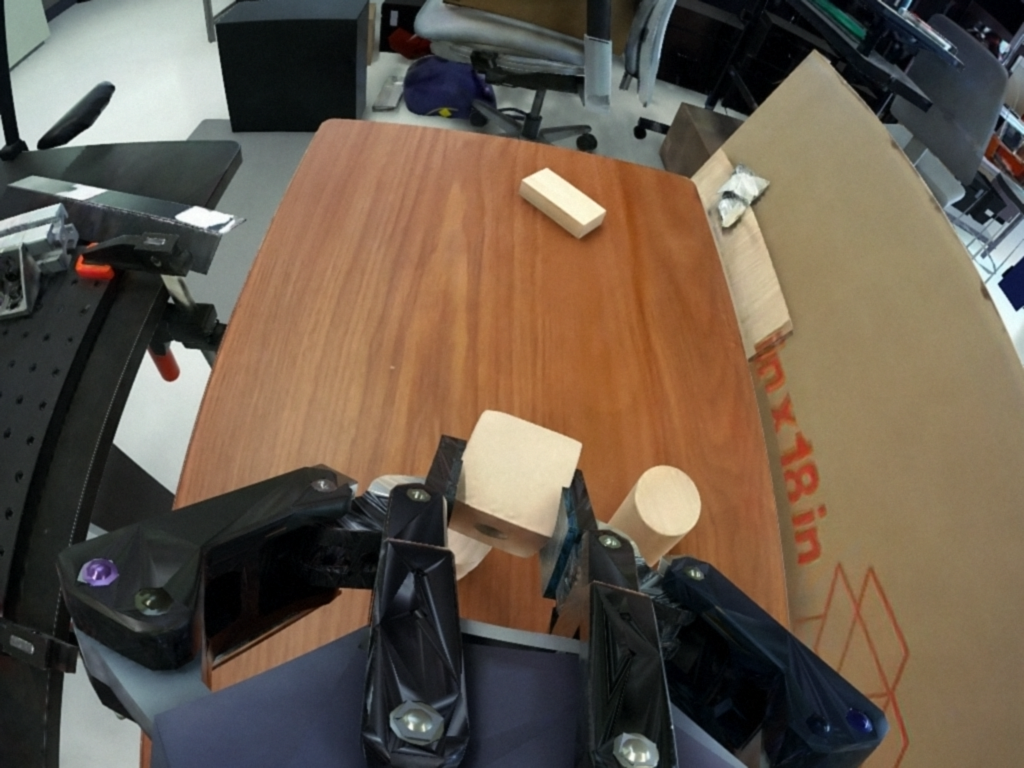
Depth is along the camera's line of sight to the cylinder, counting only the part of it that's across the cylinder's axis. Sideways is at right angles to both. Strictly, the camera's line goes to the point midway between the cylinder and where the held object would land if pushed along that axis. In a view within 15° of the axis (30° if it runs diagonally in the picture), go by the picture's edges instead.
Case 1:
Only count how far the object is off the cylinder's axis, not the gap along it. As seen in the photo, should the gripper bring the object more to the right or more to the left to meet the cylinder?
It should bring it more to the left.
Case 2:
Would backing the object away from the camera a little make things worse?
Yes
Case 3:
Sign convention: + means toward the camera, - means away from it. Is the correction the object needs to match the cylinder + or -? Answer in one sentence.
The correction is +.
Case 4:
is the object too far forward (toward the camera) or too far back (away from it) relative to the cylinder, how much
too far back, 4.0 mm
